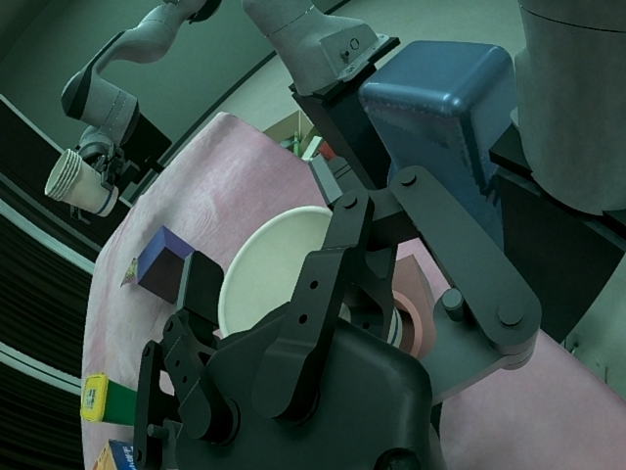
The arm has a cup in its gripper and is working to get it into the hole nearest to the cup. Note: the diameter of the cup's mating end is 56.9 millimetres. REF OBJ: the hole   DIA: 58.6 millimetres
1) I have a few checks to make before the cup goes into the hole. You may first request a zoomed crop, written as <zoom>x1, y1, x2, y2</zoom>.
<zoom>200, 220, 400, 420</zoom>
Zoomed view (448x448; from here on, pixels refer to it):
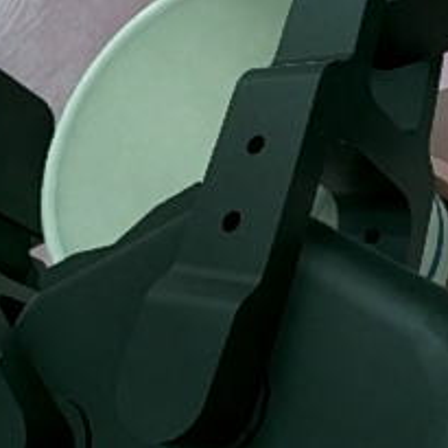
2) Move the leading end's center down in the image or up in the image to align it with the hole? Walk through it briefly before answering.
Leading end at (365, 255), hole at (380, 261)
Gap along the axis ≈ 5.2 mm
Pushed straight in, it lands at (372, 259)
Its miss has a component of 3.4 px up in the image
Scale that way ≈ 3.31 px/mm
Offset = 3.4 / 3.31 = 1.0 mm
Answer: down
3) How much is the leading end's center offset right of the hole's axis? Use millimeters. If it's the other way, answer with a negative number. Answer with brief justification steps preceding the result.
Leading end at (365, 255), hole at (380, 261)
Gap along the axis ≈ 5.2 mm
Pushed straight in, it lands at (372, 259)
Its miss has a component of 7.6 px left
Scale that way ≈ 3.31 px/mm
Offset = 7.6 / 3.31 = 2.3 mm
Answer: -2.3
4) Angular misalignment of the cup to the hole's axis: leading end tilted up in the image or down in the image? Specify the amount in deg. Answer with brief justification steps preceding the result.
Leading end at (365, 255)
50 mm back along its center line: (269, 194)
If it were straight, that would be at (274, 195)
The difference has a component of 2.3 px up in the image
At about 4.13 px/mm, that's 2.3 / 4.13 = 0.6 mm
Its rear end leans asin(0.6 / 50) = 1° that way, so its leading end points down in the image
Answer: down, 1 degree
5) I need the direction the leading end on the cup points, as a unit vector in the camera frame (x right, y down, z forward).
[0.55, 0.52, 0.65]
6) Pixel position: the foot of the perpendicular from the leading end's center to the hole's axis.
(373, 257)
